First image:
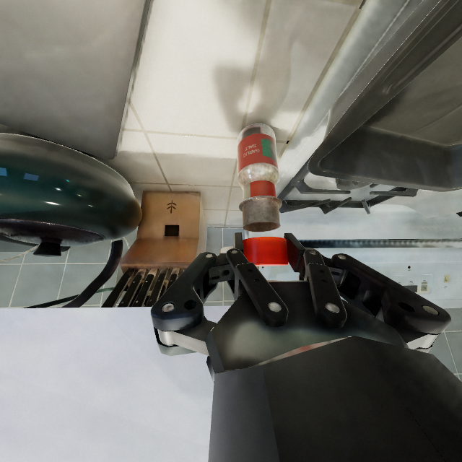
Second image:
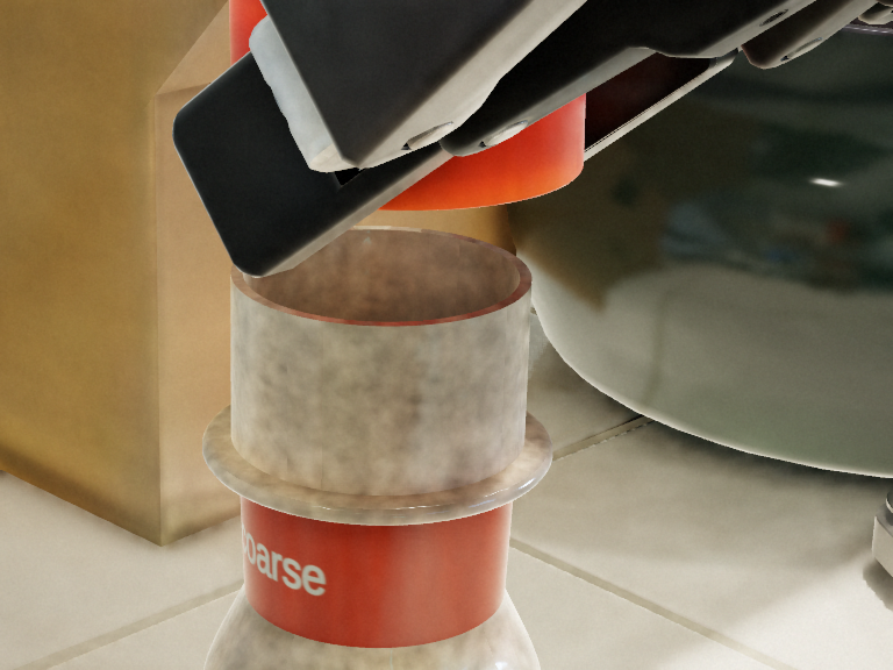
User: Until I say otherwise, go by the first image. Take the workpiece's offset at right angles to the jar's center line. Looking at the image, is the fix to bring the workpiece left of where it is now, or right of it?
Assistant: The fix is to bring it left.
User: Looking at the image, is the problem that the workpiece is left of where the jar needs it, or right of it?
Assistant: It's right of it.
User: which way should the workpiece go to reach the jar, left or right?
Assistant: left
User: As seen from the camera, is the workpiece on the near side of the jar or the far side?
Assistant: near
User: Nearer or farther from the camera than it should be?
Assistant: nearer
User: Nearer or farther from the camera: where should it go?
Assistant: farther
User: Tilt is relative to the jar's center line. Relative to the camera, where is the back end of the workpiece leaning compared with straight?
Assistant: Away from the camera
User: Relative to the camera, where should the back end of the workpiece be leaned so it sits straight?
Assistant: Toward the camera
